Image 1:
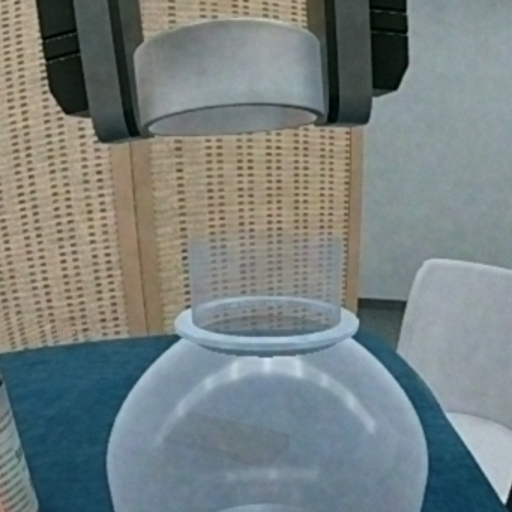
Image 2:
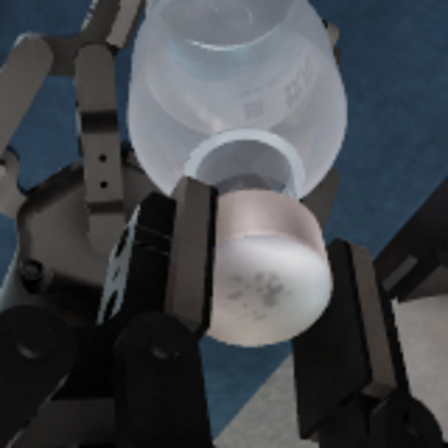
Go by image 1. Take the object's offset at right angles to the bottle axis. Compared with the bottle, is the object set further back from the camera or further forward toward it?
Further back
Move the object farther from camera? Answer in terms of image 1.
No
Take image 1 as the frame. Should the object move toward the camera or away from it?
toward
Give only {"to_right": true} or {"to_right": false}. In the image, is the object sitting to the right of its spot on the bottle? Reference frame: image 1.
{"to_right": false}
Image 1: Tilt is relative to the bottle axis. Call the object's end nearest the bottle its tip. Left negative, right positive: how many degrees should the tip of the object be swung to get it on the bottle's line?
-2°
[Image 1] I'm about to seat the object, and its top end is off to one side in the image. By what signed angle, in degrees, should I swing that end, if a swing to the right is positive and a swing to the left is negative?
2°
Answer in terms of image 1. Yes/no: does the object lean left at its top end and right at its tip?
yes
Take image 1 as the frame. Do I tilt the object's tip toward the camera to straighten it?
No.
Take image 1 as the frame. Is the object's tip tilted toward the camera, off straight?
Yes.
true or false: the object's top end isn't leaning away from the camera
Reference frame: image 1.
false
